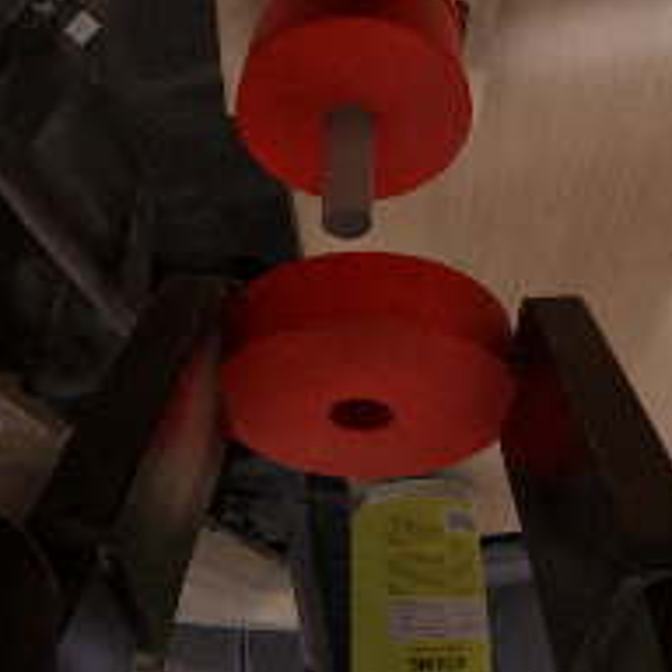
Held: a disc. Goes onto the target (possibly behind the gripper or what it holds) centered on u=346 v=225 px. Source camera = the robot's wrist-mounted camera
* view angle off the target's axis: 48 degrees
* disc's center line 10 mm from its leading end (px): (365, 415)
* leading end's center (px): (367, 348)
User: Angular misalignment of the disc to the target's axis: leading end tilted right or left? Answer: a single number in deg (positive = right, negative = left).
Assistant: 1
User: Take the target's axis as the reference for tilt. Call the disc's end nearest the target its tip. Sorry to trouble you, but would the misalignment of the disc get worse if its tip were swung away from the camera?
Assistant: Yes
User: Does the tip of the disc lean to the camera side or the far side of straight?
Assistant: It leans to the far side, by 5°.
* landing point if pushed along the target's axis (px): (368, 266)
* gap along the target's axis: 13.5 mm
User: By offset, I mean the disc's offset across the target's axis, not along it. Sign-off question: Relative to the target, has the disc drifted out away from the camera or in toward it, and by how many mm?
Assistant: Out away from the camera, 8.7 mm
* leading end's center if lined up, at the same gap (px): (343, 310)
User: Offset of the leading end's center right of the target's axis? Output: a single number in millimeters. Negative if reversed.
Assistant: 3.0
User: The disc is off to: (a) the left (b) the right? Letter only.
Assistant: b
